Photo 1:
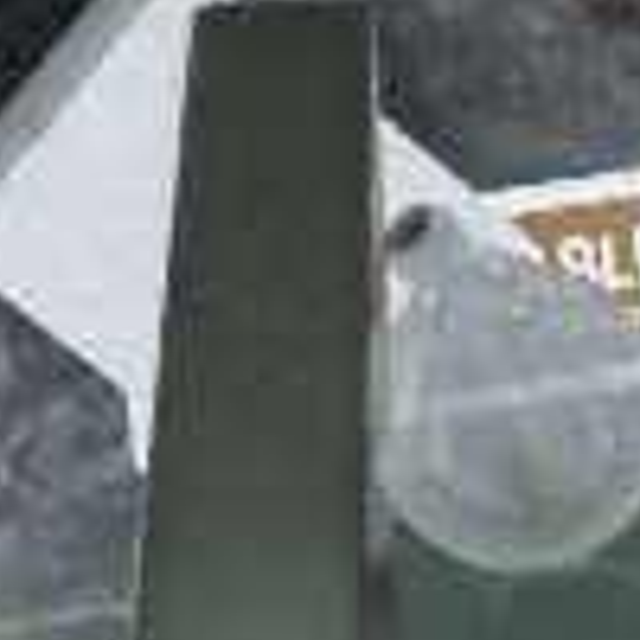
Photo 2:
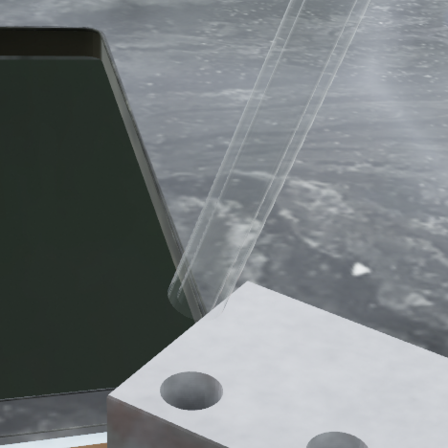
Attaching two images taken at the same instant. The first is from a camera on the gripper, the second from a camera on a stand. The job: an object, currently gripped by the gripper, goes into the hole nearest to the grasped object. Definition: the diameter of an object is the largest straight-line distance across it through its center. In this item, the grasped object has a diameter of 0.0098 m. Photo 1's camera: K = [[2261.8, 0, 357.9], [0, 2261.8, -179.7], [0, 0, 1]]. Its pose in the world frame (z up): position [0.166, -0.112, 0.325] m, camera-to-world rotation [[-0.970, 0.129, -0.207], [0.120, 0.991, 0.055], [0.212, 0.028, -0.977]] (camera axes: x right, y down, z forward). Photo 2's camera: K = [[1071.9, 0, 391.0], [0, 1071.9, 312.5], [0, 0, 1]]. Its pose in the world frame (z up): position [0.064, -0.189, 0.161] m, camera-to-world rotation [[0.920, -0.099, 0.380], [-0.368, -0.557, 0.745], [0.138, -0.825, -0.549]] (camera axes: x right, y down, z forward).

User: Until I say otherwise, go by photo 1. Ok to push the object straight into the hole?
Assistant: Not yet. Tilt the object's back end 14° to the right and 12° toward the bottom of the picture, pivoting on its leading end. Then push it straight in.
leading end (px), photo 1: (463, 281)
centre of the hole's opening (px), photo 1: (425, 245)
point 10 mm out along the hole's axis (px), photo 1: (444, 262)
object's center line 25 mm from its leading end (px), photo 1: (465, 285)
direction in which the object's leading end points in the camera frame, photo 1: [0.04, 0.18, 0.98]
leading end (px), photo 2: (196, 299)
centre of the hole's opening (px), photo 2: (191, 390)
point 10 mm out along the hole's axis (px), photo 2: (193, 345)
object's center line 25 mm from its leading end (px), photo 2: (245, 190)
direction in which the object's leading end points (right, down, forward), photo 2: [-0.42, 0.67, 0.61]
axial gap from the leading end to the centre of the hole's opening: 19.6 mm
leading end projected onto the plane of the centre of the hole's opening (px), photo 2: (191, 389)
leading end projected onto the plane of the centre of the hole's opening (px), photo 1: (424, 247)

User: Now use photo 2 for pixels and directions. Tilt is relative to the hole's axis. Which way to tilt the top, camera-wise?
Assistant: Away from the camera.

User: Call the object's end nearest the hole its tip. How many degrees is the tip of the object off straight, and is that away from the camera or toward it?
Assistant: 10°, away from the camera
